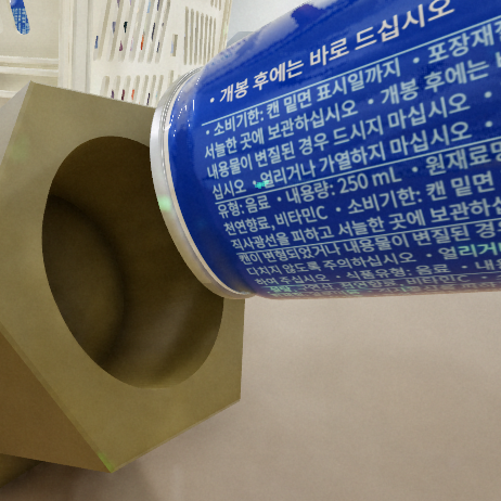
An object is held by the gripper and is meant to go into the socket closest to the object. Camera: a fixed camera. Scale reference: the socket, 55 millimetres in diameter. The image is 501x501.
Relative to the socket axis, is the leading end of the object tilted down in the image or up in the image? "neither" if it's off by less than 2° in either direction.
Up

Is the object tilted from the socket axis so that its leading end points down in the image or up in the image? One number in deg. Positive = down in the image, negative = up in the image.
-6.5

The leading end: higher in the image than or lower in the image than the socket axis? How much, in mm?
Higher, 9.3 mm

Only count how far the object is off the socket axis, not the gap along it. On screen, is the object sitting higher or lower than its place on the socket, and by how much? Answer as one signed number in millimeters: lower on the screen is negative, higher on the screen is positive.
+9.3 mm

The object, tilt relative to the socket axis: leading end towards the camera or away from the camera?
Towards

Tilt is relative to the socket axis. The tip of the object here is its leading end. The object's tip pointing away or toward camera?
toward

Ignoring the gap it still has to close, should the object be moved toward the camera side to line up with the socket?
Yes

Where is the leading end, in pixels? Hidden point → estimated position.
(223, 183)

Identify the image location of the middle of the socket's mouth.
(147, 256)

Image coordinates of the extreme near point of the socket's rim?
(51, 296)

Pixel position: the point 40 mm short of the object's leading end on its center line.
(451, 125)

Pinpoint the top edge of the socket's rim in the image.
(105, 136)

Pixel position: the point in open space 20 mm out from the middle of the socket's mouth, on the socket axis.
(226, 232)

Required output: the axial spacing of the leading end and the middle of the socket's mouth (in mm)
13.7 mm

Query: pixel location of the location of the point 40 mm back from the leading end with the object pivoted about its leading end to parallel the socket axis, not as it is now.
(442, 96)

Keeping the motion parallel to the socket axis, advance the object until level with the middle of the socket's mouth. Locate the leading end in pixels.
(175, 203)

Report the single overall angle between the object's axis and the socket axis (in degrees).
6.7°
